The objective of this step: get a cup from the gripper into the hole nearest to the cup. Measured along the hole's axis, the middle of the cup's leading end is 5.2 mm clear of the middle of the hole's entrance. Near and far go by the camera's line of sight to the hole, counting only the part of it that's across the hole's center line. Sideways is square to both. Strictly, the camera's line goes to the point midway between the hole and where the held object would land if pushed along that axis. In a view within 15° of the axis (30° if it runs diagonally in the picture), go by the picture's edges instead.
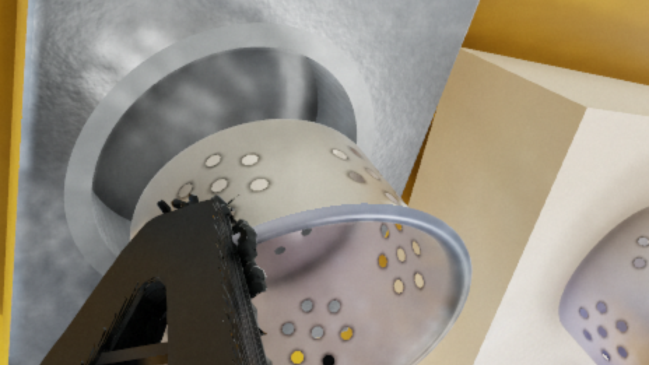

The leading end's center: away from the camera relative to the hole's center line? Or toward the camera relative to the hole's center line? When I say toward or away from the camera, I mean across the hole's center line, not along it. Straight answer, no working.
Away
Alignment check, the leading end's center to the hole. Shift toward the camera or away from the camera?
Toward
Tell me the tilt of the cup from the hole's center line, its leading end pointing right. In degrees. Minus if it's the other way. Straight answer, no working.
10
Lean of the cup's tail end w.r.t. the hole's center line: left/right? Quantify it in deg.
Left, 10°
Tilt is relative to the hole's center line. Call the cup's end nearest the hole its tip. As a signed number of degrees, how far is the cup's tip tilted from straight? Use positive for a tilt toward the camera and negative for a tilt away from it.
+2°
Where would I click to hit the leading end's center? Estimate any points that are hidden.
[256, 212]
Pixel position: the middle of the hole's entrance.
[238, 176]
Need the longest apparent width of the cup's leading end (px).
246 px
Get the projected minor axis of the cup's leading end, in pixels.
163 px
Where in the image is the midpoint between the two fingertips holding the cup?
[288, 290]
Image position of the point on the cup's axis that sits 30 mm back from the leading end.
[292, 319]
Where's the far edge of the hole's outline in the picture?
[285, 252]
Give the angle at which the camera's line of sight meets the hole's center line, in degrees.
42°
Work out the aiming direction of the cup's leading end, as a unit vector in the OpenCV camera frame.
[-0.30, -0.58, 0.76]
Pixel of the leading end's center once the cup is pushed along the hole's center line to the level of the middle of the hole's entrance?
[248, 200]
